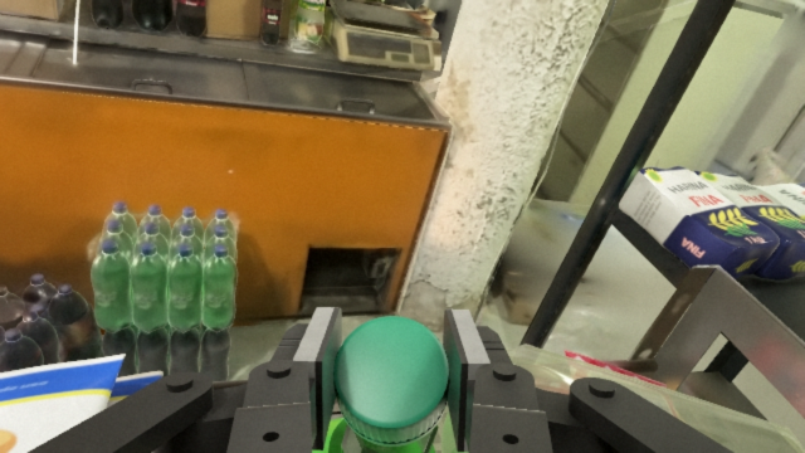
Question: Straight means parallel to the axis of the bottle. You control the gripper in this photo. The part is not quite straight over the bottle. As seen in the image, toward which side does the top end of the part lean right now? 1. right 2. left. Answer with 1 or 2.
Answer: 2

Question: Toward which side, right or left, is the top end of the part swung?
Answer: left

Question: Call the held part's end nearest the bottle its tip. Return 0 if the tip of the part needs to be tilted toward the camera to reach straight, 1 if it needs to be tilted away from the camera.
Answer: 0

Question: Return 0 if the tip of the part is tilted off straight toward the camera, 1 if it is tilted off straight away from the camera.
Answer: 1

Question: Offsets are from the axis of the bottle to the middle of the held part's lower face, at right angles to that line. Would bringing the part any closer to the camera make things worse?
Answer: No

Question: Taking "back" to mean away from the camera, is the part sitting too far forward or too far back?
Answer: too far back

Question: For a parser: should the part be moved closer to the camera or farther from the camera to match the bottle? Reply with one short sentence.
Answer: It should be moved closer to the camera.

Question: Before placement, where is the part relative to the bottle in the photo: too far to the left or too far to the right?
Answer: It's too far to the left.

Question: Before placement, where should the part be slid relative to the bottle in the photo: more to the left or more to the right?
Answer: It should be slid more to the right.
